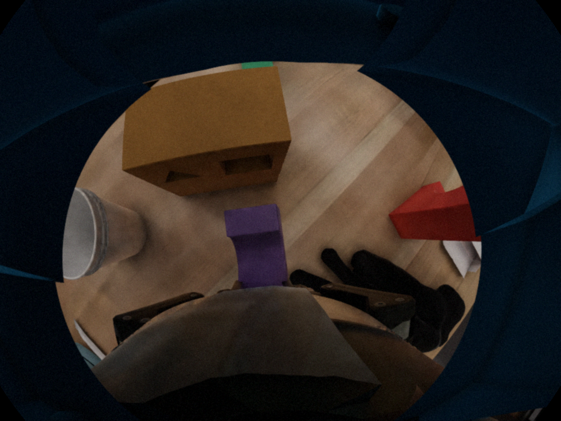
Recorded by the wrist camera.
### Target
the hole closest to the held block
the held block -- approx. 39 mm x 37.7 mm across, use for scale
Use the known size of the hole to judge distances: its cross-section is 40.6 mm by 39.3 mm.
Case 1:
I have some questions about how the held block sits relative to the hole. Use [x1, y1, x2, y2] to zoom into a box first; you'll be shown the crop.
[150, 80, 380, 310]
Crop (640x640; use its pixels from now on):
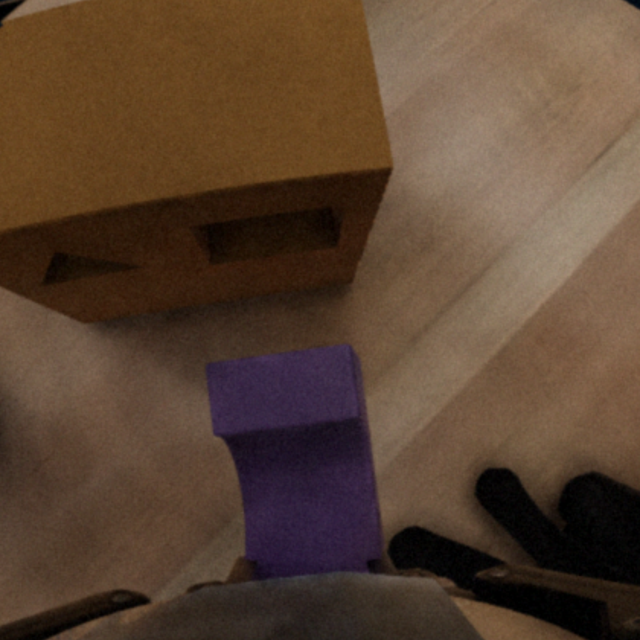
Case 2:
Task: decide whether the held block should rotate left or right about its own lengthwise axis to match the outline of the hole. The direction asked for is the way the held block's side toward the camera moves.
right
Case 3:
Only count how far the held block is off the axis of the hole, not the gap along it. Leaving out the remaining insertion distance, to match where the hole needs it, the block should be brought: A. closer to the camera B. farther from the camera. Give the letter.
A
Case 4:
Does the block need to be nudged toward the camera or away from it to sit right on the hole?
Toward it
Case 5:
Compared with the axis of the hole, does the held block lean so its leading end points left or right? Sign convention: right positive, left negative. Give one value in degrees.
1.2
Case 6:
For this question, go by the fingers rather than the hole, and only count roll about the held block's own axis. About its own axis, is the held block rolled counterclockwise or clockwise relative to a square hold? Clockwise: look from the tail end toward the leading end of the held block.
counterclockwise
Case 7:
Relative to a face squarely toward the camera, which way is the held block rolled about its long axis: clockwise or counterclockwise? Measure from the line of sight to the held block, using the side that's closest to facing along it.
counterclockwise
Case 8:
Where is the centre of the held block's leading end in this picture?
(288, 358)
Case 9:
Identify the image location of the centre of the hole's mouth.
(271, 237)
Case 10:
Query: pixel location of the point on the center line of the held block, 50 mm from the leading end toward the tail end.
(312, 536)
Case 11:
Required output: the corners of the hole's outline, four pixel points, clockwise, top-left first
(188, 226), (346, 204), (337, 247), (211, 265)
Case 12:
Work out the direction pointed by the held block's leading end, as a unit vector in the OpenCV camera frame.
[-0.13, -0.99, 0.08]
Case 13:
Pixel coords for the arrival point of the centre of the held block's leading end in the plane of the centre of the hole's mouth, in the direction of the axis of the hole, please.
(272, 243)
